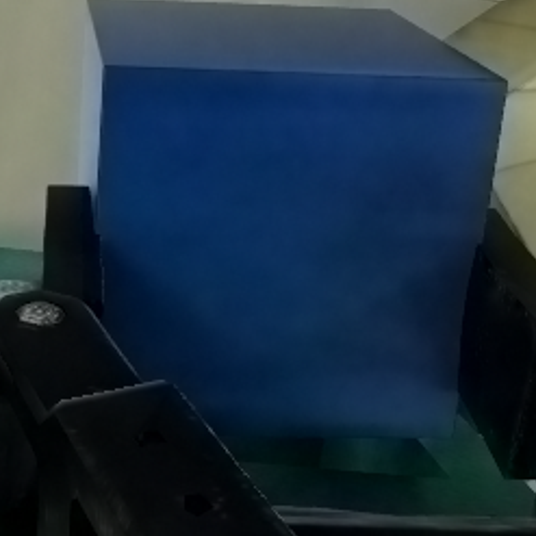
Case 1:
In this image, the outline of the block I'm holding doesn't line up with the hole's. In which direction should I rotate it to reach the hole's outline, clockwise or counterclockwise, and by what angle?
Counterclockwise, 2°.
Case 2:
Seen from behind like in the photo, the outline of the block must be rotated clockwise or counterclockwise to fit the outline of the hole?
counterclockwise
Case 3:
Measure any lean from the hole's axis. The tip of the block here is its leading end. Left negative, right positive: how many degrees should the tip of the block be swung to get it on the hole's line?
-4°
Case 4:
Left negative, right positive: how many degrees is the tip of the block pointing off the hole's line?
4°
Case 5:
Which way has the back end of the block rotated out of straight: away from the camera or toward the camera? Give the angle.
Toward the camera, 8°
